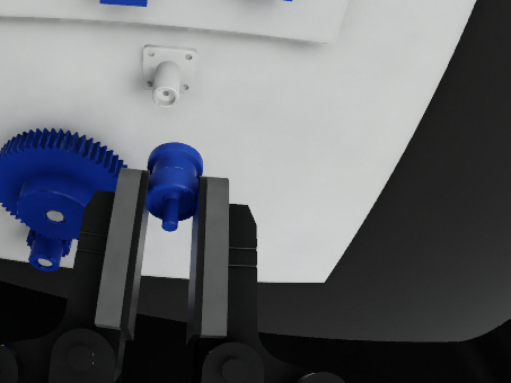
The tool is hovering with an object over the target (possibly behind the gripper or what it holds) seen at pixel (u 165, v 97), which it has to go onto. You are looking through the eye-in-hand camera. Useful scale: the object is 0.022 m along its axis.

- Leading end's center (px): (175, 162)
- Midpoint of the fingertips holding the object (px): (170, 215)
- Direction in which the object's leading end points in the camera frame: [0.02, -0.60, 0.80]
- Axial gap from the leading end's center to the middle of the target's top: 2.69 cm
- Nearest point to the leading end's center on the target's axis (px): (158, 160)
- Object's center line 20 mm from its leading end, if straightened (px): (171, 223)
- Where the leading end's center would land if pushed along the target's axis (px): (179, 99)
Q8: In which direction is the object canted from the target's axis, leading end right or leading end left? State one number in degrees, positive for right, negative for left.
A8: 1
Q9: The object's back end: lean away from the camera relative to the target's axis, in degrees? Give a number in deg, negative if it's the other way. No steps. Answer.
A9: -5
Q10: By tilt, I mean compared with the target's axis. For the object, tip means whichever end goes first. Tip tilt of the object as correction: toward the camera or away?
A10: As correction, the tip should be tilted 5° toward the camera.
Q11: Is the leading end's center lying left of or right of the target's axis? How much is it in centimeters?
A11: Right, 0.44 cm
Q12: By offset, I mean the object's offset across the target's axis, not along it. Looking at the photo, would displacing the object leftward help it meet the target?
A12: Yes
